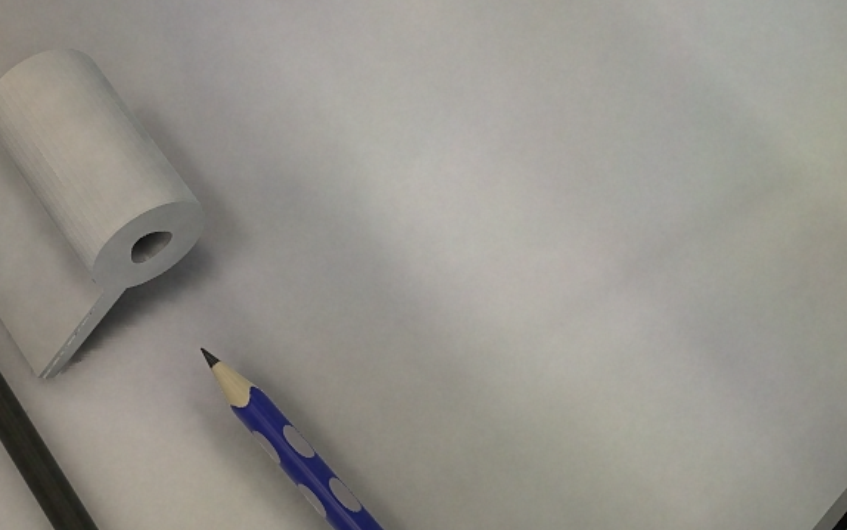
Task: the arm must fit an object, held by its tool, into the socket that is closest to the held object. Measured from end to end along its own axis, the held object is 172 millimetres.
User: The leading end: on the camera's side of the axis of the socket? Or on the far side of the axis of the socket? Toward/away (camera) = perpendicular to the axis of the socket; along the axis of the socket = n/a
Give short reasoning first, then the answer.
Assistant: Leading end at (201, 348), socket at (150, 246)
Gap along the axis ≈ 21.4 mm
Pushed straight in, it lands at (146, 270)
Its miss has a component of 18.2 px away from the camera
Scale that way ≈ 2.31 px/mm
Offset = 18.2 / 2.31 = 7.9 mm
Final answer: far side
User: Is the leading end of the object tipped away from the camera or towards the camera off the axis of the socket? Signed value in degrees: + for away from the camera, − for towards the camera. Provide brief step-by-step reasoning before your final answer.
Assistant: Leading end at (201, 348)
30 mm back along its center line: (297, 459)
If it were straight, that would be at (283, 465)
The difference has a component of 4.4 px away from the camera
At about 1.47 px/mm, that's 4.4 / 1.47 = 3.0 mm
Its rear end leans asin(3.0 / 30) = 6° that way, so its leading end points towards the camera
Final answer: -6
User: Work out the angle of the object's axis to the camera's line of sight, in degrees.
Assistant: 73°
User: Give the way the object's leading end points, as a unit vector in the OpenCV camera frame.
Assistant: [-0.67, -0.71, 0.24]
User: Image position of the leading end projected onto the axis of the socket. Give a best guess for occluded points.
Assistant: (206, 325)
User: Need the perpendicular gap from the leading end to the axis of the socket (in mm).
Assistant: 8.6 mm
